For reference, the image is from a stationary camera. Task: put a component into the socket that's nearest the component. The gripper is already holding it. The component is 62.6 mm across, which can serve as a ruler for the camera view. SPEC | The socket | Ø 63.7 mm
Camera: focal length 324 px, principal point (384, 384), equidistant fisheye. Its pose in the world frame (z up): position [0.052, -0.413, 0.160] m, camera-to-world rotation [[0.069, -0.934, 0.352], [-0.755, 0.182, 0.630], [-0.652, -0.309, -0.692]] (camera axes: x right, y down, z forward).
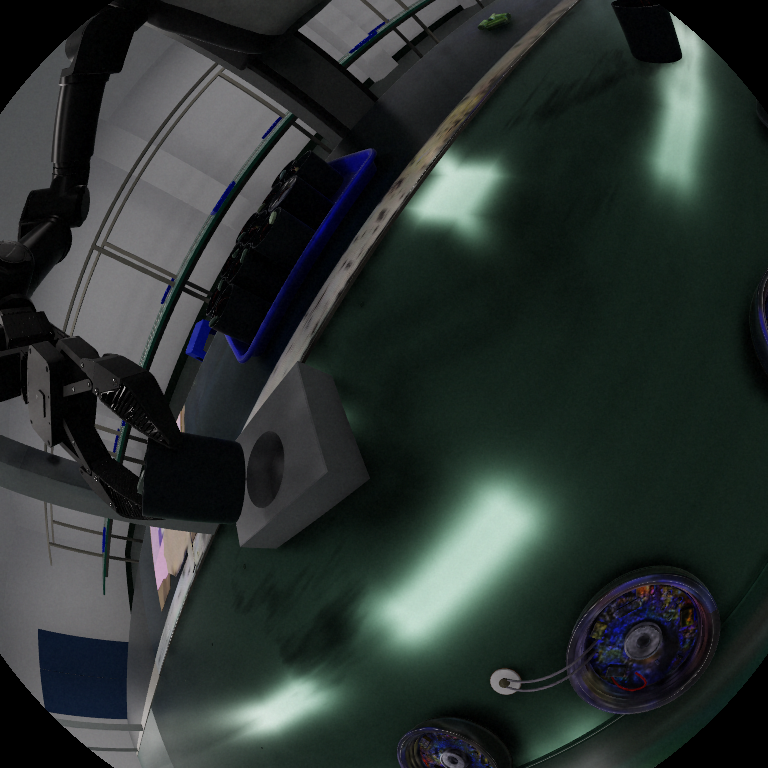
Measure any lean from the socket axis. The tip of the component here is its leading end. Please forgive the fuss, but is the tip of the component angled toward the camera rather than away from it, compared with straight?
Yes
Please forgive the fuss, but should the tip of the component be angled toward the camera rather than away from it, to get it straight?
No
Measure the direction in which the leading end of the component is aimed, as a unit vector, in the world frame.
[0.07, -0.14, -0.99]
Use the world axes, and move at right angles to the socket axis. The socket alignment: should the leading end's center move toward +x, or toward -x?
+x
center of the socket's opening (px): (263, 469)
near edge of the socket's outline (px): (283, 471)
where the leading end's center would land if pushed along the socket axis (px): (264, 487)
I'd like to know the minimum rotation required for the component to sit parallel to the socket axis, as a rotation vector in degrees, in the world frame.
[8, 4, 0]
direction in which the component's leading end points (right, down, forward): [0.75, 0.21, 0.62]
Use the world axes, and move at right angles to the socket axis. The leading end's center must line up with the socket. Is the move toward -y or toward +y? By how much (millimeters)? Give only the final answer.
5 mm +y
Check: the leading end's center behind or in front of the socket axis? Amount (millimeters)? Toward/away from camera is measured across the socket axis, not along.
6 mm in front
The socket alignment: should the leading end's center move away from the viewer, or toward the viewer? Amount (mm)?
6 mm away
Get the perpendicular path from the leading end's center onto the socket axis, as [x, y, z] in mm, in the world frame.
[15.0, 5.4, 0.0]
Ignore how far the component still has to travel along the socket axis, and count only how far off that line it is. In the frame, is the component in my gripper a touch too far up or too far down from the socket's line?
down
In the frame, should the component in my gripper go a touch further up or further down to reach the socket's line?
up
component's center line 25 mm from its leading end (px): (202, 479)
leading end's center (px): (234, 482)
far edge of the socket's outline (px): (247, 467)
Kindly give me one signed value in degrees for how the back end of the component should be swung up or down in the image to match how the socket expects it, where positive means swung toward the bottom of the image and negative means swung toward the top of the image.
-4.4°
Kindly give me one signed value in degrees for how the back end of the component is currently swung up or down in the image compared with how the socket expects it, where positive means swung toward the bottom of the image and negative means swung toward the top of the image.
+4.4°
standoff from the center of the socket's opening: 26 mm
